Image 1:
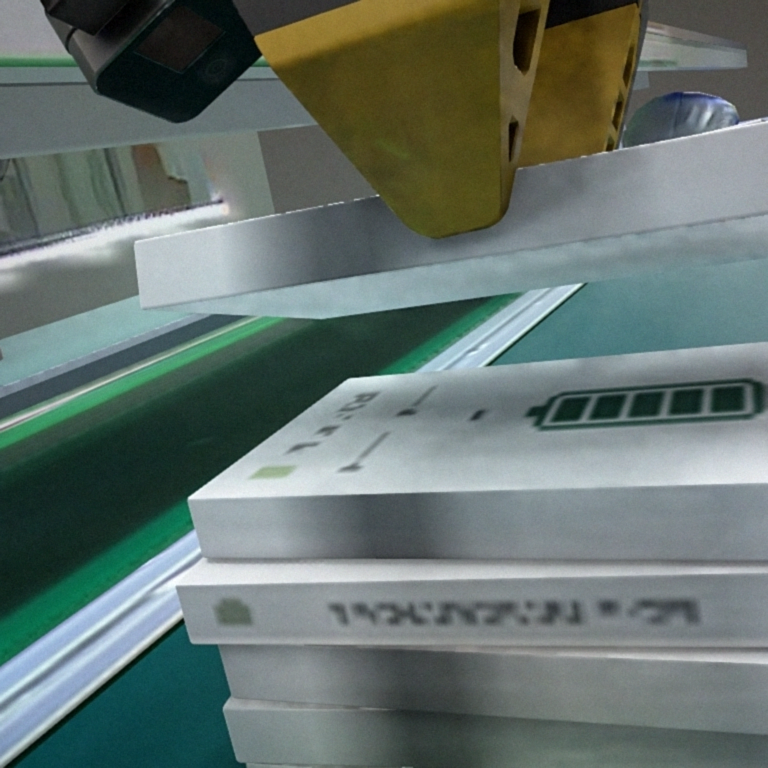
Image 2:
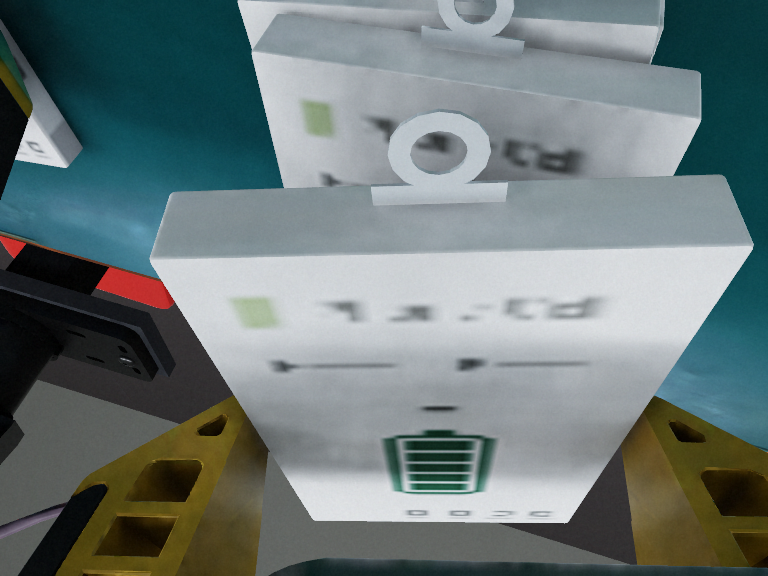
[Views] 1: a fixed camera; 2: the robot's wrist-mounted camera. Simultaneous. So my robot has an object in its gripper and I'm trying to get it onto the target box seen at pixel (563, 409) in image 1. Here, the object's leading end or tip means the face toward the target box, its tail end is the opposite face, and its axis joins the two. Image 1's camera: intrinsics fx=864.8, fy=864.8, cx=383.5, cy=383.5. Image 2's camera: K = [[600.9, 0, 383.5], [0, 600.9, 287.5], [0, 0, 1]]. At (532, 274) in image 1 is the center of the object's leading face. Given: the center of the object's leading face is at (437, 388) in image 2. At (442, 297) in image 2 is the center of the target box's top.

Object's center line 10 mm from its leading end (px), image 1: (527, 225)
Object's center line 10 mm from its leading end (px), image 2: (438, 430)
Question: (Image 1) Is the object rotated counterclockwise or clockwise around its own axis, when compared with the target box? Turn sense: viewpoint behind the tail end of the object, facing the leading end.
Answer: Counterclockwise
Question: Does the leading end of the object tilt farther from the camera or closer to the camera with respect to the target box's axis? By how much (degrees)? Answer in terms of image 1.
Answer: Closer, 14°
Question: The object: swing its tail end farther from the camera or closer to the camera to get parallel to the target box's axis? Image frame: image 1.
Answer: Closer
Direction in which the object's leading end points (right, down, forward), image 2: [0.03, -0.82, 0.58]
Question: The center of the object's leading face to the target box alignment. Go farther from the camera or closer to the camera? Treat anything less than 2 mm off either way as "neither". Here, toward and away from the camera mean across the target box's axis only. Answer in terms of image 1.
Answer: Closer
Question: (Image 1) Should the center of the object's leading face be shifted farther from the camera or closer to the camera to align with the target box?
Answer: Closer
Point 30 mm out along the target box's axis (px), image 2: (413, 400)
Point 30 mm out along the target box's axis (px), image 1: (542, 262)
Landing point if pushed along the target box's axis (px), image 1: (551, 402)
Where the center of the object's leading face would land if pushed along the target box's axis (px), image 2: (462, 294)
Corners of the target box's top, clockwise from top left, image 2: (246, 48), (706, 117), (546, 430), (327, 375)
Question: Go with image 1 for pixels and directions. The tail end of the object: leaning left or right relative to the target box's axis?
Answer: Right
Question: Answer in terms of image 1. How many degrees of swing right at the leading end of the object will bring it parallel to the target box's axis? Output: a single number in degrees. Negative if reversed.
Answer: 2
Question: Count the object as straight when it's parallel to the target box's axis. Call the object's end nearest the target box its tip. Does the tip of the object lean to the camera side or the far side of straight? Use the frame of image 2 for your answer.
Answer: It leans to the far side, by 2°.
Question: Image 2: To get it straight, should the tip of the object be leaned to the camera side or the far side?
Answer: Lean it 2° to the camera side.
